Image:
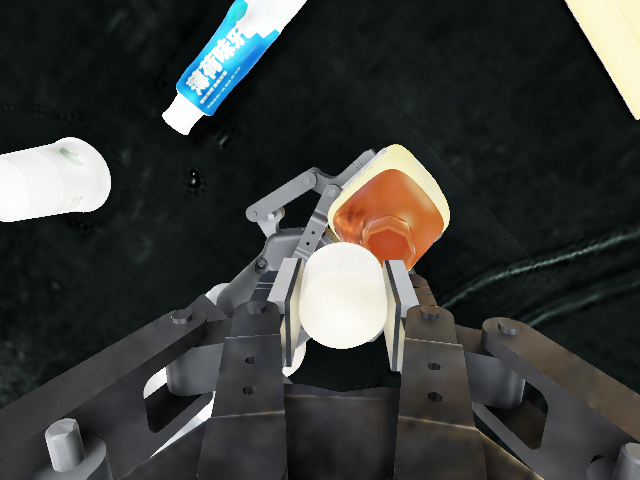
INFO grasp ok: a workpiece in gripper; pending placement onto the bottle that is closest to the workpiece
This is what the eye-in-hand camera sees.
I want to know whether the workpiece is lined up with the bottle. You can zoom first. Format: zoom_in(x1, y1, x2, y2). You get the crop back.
zoom_in(230, 170, 450, 390)
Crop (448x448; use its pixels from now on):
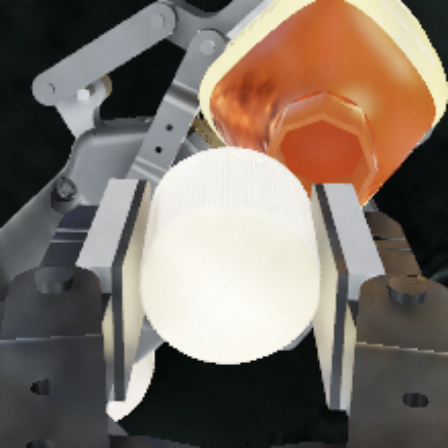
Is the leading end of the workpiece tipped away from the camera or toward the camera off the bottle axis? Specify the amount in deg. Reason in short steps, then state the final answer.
If it were straight, the workpiece would be seen about 22° from end-on
It's seen about 26° from end-on
Its tail end leans 26 - 22 = 4° away from the camera, so its leading end points toward the camera
Answer: Toward, 4°
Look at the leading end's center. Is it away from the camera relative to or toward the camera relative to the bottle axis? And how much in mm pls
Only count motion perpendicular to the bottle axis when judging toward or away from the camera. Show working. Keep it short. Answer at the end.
Leading end at (231, 221), bottle at (320, 168)
Gap along the axis ≈ 31.1 mm
Pushed straight on, it lands at (248, 172)
Its miss has a component of 18.5 px away from the camera
Scale that way ≈ 4.32 px/mm
Offset = 18.5 / 4.32 = 4.3 mm
Answer: Away, 4.3 mm
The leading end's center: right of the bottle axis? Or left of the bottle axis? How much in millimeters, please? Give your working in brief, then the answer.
Leading end at (231, 221), bottle at (320, 168)
Gap along the axis ≈ 31.1 mm
Pushed straight on, it lands at (248, 172)
Its miss has a component of 69.4 px left
Scale that way ≈ 4.57 px/mm
Offset = 69.4 / 4.57 = 15.2 mm
Answer: Left, 15.2 mm
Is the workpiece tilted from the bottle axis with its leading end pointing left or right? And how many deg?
Left, 7°
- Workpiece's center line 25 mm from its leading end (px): (230, 289)
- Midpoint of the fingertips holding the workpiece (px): (229, 246)
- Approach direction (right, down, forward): [0.17, -0.27, 0.95]
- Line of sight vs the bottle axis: 17°
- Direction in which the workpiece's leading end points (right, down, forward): [0.06, -0.36, 0.93]
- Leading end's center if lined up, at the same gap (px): (316, 217)
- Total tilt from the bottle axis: 8°
